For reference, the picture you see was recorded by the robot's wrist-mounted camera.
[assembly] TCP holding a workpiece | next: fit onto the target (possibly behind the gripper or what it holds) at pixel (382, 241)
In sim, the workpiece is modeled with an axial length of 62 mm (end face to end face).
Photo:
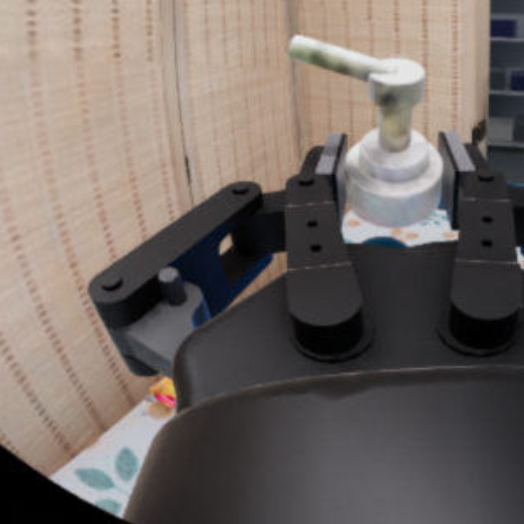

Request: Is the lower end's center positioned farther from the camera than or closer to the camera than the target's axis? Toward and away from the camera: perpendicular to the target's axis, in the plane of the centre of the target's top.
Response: farther

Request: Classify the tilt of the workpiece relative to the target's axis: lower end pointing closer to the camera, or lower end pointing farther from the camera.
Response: farther

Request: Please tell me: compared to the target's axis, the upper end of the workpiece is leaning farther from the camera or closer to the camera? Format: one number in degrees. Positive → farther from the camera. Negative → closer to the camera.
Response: -20
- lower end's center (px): (392, 194)
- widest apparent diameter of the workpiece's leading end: 95 px
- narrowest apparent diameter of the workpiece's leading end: 65 px
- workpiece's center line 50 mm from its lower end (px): (396, 78)
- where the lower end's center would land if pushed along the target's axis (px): (392, 238)
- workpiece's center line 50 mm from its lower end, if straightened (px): (393, 63)
